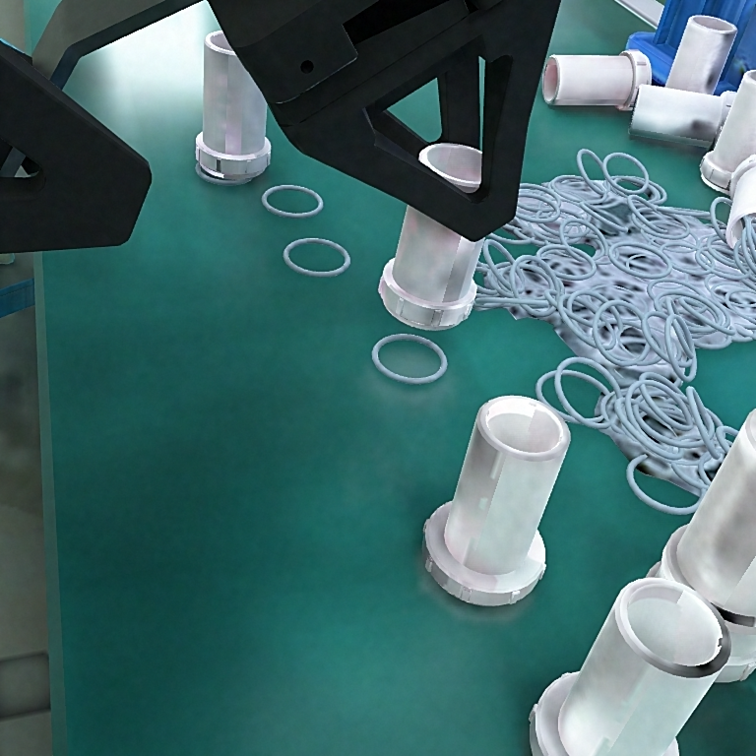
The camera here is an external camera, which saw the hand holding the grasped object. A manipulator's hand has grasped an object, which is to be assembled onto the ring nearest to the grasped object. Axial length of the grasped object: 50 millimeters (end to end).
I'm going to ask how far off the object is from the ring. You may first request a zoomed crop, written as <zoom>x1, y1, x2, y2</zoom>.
<zoom>260, 70, 640, 450</zoom>
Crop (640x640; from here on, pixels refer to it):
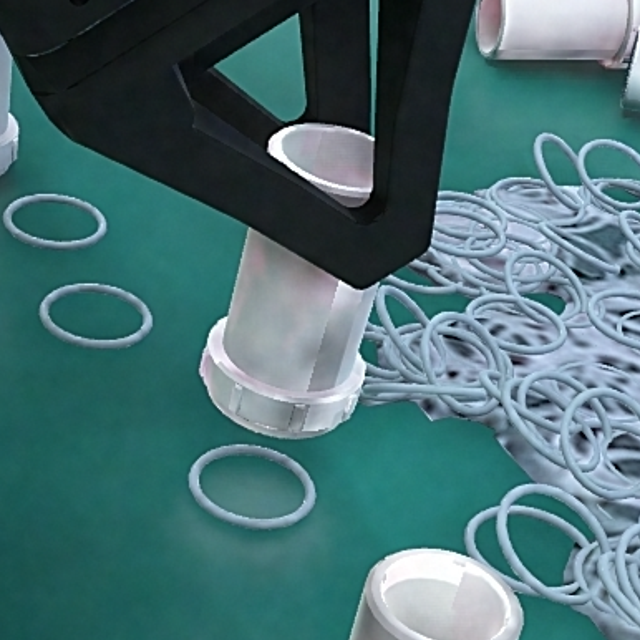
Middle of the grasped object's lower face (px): (275, 397)
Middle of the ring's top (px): (253, 482)
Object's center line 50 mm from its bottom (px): (340, 158)
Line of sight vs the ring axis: 53°
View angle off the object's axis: 56°
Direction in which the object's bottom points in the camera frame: [-0.19, 0.75, 0.64]
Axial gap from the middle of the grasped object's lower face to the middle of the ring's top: 12.0 mm
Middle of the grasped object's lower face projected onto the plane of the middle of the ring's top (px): (264, 447)
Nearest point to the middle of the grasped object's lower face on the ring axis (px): (263, 431)

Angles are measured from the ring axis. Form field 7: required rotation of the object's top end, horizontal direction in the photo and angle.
Left, 3°

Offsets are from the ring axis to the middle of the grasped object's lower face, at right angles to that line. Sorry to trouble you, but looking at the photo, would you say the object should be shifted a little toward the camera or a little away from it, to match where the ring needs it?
toward

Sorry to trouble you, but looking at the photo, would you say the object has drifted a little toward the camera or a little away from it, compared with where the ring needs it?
away

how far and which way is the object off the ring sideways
0.9 mm right
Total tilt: 3°
